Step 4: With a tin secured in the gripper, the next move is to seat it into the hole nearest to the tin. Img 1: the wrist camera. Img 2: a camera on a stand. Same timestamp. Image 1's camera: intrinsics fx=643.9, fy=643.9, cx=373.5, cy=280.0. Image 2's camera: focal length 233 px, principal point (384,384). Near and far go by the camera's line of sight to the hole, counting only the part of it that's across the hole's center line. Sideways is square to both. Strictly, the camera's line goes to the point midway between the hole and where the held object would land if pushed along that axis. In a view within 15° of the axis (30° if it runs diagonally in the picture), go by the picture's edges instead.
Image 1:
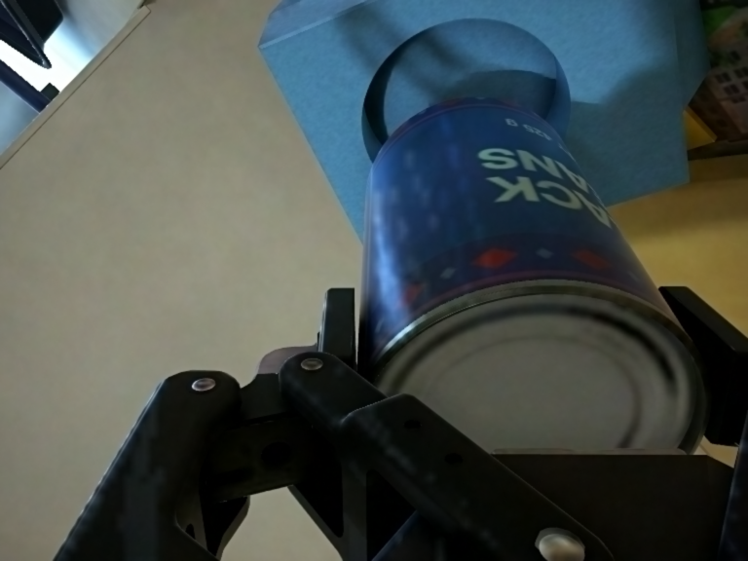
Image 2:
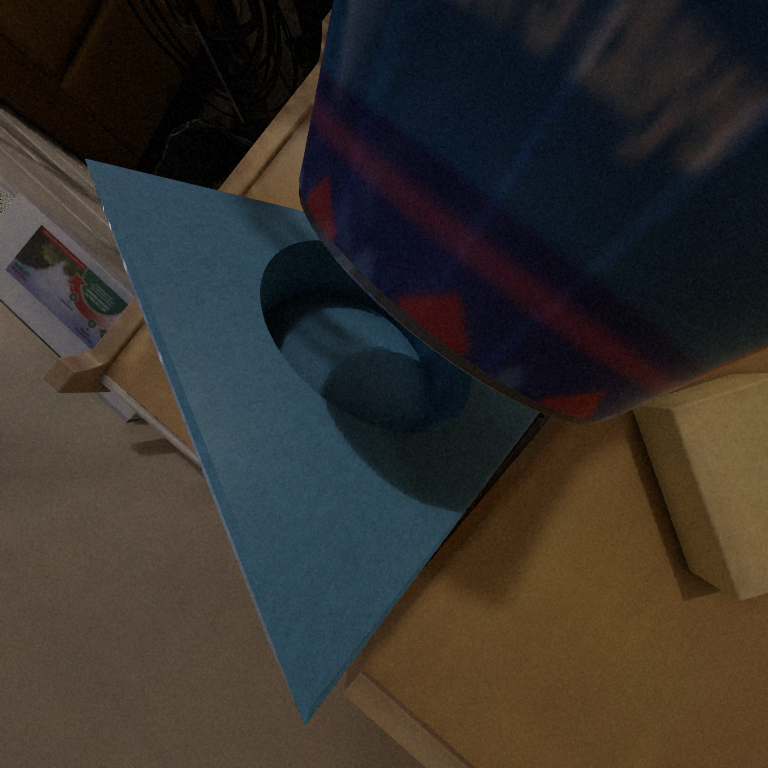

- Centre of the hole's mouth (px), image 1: (465,123)
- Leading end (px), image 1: (468,197)
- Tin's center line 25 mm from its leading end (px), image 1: (477,231)
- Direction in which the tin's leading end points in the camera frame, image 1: [0.01, -0.55, 0.84]
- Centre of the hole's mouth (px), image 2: (387,322)
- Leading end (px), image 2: (466,282)
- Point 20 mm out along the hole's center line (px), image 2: (424,275)
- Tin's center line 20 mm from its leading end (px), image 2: (547,178)
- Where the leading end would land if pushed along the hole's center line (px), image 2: (396,355)
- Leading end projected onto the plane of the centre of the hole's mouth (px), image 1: (461,155)

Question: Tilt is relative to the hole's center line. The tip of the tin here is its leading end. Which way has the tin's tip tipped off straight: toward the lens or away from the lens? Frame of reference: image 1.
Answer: Away from the lens, by 8°.

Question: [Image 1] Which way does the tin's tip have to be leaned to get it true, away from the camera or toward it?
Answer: Toward

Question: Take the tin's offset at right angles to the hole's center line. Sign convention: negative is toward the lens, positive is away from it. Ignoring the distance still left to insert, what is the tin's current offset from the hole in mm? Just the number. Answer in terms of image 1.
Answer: 13.1

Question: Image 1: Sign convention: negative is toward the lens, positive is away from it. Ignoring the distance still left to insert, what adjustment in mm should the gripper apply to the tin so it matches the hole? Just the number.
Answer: -13.1

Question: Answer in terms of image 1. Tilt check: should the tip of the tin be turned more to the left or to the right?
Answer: right
